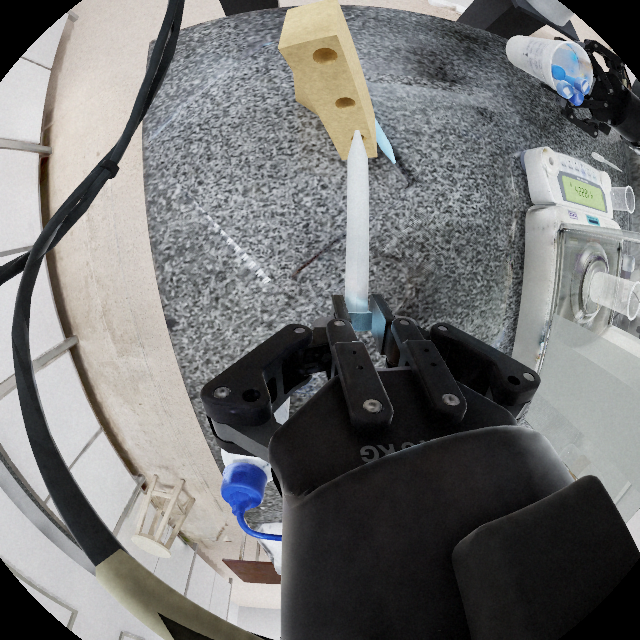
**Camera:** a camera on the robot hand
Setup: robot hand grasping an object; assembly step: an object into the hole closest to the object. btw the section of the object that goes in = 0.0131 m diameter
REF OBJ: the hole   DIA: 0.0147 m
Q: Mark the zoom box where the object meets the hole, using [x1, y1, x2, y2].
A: [300, 40, 430, 170]
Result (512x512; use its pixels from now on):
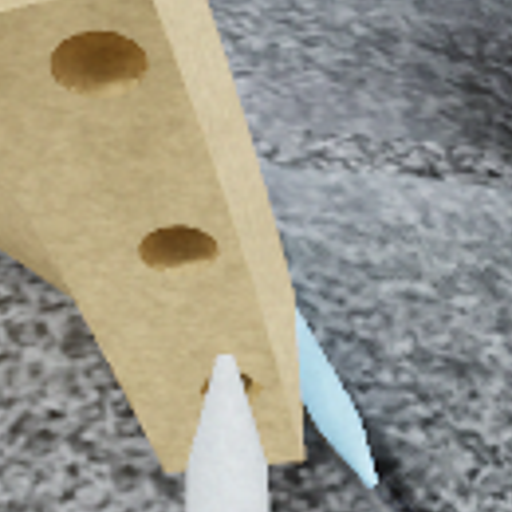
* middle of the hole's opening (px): (178, 251)
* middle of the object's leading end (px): (225, 358)
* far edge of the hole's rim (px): (180, 275)
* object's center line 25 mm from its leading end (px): (227, 481)
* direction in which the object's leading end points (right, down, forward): [0.02, -0.99, -0.14]
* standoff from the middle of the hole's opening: 29 mm
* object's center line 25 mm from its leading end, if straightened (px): (228, 474)
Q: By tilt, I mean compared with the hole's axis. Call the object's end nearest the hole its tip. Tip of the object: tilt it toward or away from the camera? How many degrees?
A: Away, 6°
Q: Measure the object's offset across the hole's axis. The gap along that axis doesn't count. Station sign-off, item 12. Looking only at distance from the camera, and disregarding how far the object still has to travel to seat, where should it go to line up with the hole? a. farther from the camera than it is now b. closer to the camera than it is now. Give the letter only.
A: a
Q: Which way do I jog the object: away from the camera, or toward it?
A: away
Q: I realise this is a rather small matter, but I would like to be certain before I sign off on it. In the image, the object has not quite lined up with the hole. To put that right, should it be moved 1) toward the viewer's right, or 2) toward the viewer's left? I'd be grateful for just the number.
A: 2
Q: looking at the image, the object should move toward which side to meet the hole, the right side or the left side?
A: the left side
